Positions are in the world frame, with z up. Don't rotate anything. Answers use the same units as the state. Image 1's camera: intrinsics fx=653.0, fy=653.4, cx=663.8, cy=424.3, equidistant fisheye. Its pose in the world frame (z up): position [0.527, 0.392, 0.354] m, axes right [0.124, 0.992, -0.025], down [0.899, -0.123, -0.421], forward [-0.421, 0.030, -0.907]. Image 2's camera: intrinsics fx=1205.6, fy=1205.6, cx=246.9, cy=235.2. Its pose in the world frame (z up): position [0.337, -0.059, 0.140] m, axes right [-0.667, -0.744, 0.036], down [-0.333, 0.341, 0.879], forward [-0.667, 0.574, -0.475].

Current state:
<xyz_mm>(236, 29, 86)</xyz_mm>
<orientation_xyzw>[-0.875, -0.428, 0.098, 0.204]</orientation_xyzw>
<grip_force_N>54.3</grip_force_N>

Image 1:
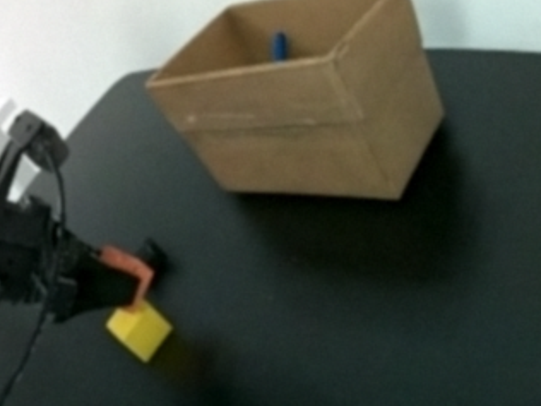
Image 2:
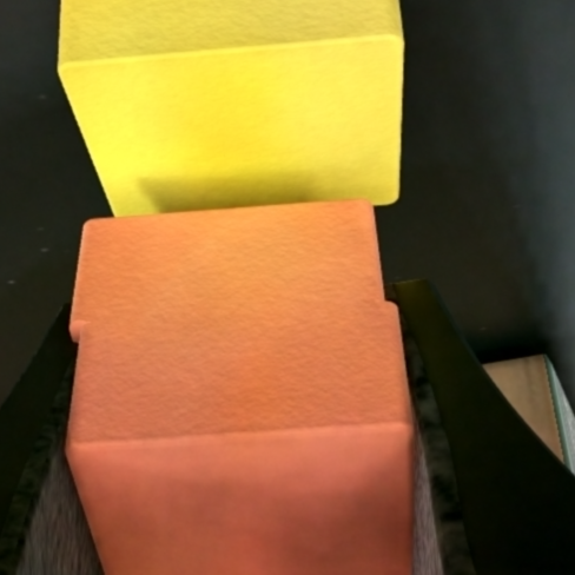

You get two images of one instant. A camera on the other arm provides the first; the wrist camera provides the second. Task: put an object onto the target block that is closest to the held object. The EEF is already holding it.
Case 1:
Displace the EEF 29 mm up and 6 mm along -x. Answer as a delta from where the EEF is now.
(-6, 0, 29)
